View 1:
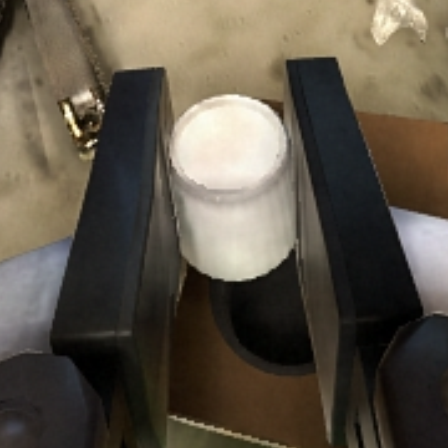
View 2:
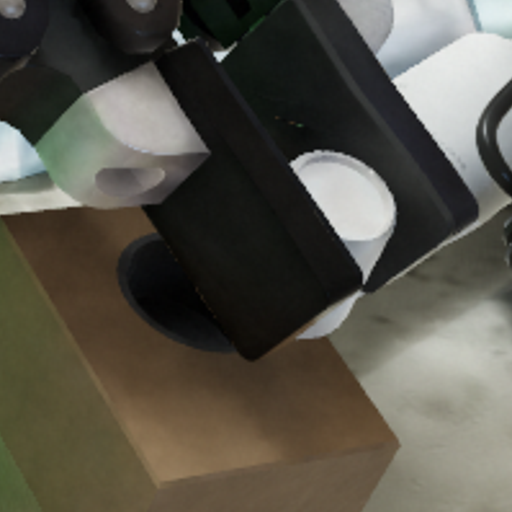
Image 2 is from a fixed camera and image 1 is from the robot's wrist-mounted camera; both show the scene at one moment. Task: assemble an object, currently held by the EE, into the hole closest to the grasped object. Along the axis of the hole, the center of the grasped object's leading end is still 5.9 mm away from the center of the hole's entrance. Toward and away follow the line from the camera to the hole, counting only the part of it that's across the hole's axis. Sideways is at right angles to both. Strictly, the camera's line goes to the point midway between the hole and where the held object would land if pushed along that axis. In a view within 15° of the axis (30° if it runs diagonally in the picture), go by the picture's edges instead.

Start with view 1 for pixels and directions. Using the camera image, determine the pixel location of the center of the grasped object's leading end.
x=235, y=218

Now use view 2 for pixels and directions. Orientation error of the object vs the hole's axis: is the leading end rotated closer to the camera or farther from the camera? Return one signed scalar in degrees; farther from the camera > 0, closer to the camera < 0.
+8

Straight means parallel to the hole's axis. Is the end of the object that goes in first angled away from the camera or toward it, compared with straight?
away

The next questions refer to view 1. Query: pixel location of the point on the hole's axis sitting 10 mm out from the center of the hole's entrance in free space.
x=281, y=262

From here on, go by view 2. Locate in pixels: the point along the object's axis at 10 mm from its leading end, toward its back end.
x=312, y=239

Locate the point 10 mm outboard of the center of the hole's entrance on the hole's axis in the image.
x=223, y=237

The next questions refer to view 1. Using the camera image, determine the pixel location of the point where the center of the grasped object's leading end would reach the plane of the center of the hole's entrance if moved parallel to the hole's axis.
x=241, y=232

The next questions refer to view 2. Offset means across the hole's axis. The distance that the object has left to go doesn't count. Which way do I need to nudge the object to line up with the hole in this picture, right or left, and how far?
Left, 10 mm

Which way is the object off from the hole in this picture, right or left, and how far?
Right, 10 mm

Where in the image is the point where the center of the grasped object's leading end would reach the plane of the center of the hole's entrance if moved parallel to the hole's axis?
x=267, y=315

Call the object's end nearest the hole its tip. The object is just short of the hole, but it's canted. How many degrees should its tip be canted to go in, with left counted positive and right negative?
-3°

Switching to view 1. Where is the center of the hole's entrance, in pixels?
x=287, y=283

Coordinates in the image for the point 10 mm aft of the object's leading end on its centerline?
x=232, y=182

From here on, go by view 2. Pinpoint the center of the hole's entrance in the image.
x=197, y=290

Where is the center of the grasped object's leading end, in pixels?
x=283, y=284

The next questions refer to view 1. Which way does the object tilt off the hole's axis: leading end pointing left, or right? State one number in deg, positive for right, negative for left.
-7

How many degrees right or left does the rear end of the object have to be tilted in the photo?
7° left.
